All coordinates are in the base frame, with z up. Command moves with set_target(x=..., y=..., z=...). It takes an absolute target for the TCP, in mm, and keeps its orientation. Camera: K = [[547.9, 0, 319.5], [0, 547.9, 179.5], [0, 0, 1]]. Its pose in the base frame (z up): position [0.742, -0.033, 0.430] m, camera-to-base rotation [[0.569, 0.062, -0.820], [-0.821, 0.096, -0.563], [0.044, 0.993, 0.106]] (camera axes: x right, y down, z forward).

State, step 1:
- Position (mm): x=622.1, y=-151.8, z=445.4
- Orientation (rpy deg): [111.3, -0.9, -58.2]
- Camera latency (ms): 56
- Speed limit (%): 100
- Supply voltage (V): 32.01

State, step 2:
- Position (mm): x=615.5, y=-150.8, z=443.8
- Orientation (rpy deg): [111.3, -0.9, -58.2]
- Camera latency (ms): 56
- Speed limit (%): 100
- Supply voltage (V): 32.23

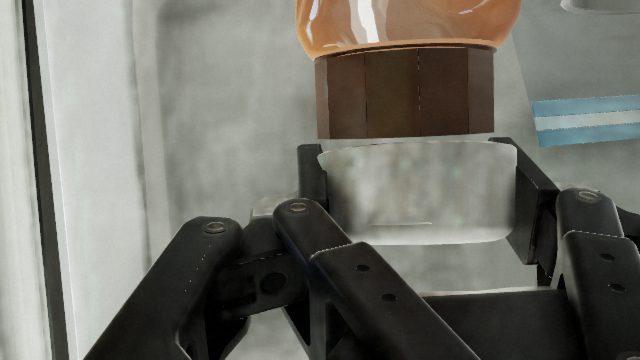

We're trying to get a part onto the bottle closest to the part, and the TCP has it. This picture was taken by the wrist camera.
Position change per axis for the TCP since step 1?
x=-6.6, y=1.0, z=-1.6

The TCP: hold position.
set_target(x=615.5, y=-150.8, z=443.8)
